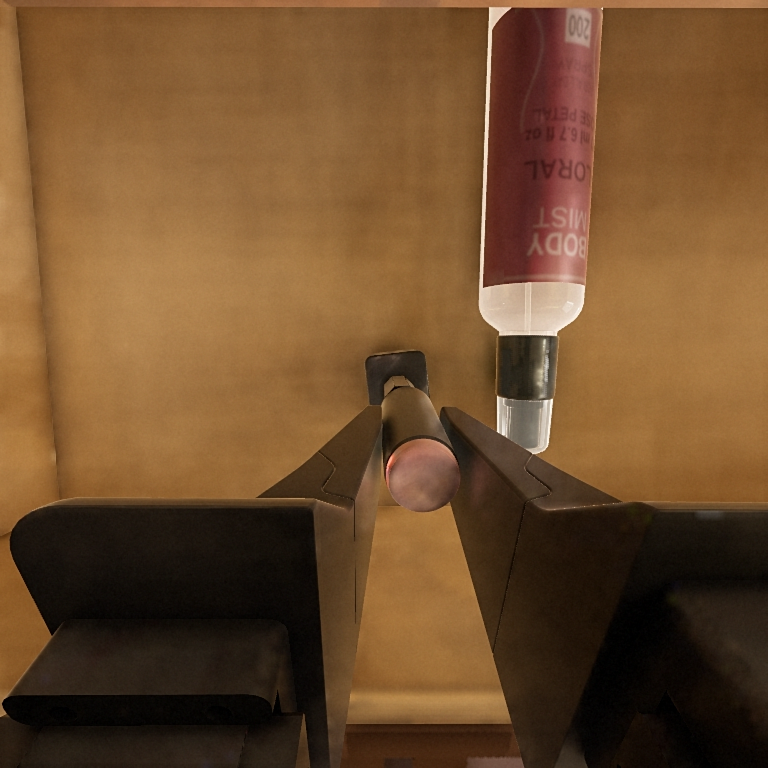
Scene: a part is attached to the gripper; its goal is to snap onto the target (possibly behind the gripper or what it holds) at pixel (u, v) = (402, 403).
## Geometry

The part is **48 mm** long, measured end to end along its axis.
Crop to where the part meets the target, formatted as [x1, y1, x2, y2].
[360, 350, 480, 470]
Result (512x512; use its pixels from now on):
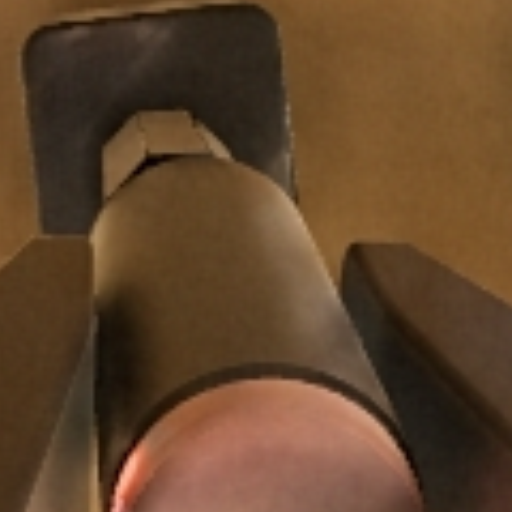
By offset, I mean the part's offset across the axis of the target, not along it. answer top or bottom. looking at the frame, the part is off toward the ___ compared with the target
bottom
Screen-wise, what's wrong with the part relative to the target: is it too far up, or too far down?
It's too far down on the screen.
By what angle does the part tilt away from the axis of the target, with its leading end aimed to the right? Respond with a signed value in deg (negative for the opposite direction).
-1.0
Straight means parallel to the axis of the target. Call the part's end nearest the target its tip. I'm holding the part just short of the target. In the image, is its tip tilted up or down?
Up
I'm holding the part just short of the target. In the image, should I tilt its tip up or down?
Down
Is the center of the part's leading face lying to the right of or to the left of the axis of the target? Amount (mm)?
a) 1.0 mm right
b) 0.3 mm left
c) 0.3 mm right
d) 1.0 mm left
a
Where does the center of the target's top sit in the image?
(182, 230)
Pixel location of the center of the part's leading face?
(199, 267)
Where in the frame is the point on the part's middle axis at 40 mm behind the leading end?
(257, 495)
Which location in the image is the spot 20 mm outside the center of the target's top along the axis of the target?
(197, 276)
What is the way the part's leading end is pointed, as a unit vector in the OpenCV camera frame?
[-0.02, -0.22, 0.97]
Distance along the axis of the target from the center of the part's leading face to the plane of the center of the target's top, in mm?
Unclear from nearly end-on: roughly 0 to 11 mm. A look from the side would help.
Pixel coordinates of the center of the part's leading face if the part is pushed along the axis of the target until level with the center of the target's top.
(195, 256)
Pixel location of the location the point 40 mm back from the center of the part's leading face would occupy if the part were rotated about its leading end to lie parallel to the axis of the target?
(245, 404)
